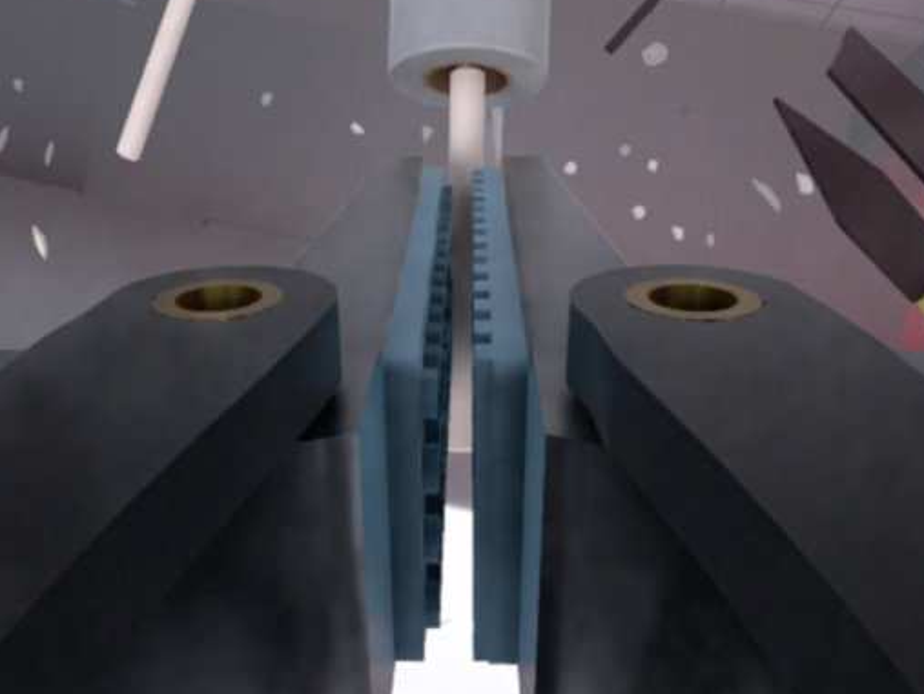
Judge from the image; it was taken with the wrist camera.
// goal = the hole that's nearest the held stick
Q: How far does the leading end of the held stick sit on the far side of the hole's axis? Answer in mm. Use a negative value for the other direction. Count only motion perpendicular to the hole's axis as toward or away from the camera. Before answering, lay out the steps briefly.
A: Leading end at [467, 70], hole at [467, 80]
Gap along the axis ≈ 0.2 mm
Pushed straight in, it lands at [467, 69]
Its miss has a component of 11.5 px nearer to the camera
Scale that way ≈ 3.25 px/mm
Offset = 11.5 / 3.25 = 3.5 mm
=> -3.5
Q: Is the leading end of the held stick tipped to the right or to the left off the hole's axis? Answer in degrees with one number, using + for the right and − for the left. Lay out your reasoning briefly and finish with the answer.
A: Leading end at [467, 70]
30 mm back along its center line: [463, 319]
If it were straight, that would be at [459, 318]
The difference has a component of 3.9 px to the right
At about 8.32 px/mm, that's 3.9 / 8.32 = 0.5 mm
Its rear end leans asin(0.5 / 30) = 1° that way, so its leading end points to the left
=> -1
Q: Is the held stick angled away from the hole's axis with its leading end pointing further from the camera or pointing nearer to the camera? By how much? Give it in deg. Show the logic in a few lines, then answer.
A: If it were straight, the held stick would be seen about 68° from end-on
It's seen about 69° from end-on
Its rear end leans 69 - 68 = 1° further from the camera, so its leading end points nearer to the camera
=> nearer, 1°
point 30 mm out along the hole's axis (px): [459, 321]
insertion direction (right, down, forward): [0.03, -1.00, 0.02]
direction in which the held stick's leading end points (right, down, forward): [0.02, -1.00, -0.01]
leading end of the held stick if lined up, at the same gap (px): [467, 82]
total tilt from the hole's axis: 2°
